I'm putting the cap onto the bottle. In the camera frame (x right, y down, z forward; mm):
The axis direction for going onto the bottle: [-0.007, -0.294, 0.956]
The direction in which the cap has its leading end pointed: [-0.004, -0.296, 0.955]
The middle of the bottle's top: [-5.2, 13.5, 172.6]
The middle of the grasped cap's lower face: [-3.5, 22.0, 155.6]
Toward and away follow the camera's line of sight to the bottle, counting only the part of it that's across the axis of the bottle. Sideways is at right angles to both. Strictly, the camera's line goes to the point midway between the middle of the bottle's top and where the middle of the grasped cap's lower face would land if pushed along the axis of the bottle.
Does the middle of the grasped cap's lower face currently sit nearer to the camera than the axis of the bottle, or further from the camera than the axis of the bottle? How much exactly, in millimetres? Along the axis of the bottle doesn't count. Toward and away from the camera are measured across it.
3.1 mm further
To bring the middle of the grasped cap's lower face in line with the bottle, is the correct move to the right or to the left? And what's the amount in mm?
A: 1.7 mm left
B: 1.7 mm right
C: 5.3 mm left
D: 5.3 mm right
A
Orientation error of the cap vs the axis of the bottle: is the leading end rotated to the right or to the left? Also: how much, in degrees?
0 degrees
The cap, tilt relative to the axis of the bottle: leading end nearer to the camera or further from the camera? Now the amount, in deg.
0 degrees
